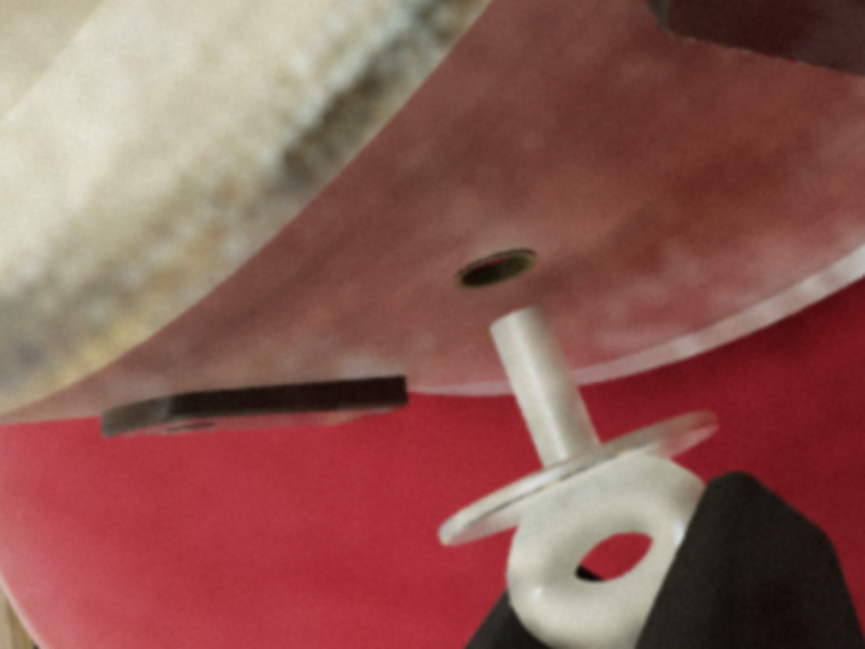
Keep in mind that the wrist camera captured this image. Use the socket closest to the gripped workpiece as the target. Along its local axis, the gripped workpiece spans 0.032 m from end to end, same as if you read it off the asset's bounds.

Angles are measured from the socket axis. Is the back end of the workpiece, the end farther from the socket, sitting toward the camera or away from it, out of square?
Away from it
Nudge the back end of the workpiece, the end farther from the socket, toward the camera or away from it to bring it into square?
Toward the camera
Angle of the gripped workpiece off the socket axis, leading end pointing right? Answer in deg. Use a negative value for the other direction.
-4.2
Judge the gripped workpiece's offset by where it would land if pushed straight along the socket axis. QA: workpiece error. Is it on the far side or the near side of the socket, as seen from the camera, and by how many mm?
Far side, 6.7 mm
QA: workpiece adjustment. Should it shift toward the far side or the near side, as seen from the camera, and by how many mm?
Near side, 6.7 mm
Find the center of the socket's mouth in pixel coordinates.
(496, 272)
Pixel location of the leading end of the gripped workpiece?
(516, 317)
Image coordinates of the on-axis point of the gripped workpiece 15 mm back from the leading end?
(577, 468)
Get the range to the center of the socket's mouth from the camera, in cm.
12.8 cm
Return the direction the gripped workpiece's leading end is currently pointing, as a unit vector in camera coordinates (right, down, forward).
[-0.39, -0.87, 0.31]
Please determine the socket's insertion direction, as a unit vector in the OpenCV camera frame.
[-0.32, -0.87, 0.38]
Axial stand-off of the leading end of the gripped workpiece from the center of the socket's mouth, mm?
2.8 mm
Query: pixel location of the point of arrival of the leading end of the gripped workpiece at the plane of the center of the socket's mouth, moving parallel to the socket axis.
(508, 290)
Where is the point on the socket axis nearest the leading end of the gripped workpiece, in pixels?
(504, 300)
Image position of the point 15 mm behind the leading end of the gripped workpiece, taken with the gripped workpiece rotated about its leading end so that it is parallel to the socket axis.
(565, 471)
